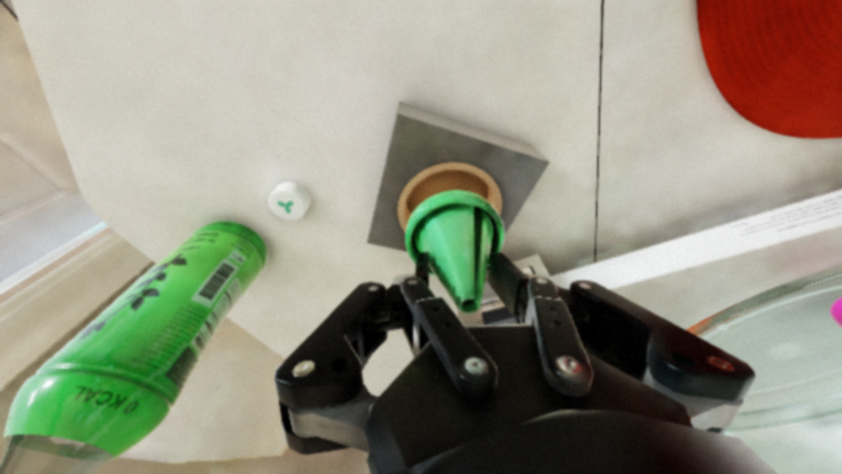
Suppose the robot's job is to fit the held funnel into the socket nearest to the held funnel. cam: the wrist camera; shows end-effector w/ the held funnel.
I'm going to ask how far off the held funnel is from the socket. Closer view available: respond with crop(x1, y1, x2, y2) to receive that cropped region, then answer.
crop(340, 120, 560, 340)
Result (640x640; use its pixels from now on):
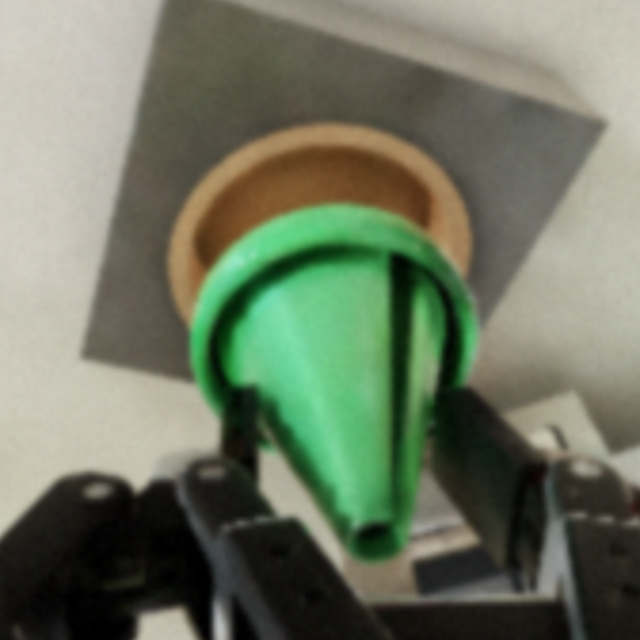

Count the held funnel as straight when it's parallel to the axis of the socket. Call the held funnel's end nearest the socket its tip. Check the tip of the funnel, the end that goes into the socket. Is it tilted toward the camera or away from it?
Away from it

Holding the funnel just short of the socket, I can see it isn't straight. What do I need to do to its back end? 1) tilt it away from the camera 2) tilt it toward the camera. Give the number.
1

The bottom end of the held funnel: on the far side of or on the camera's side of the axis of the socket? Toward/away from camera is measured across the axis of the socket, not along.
Far side

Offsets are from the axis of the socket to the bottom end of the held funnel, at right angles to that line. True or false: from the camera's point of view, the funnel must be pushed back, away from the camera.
False
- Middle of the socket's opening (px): (319, 269)
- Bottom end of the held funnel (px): (329, 333)
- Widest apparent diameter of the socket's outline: 265 px
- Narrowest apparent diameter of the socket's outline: 223 px
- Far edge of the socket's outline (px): (337, 369)
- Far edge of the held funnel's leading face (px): (349, 436)
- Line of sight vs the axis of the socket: 32.8°
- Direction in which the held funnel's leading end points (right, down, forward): [-0.02, -0.55, 0.84]
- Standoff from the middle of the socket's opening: 20.3 mm
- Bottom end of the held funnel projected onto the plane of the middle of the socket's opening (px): (321, 288)
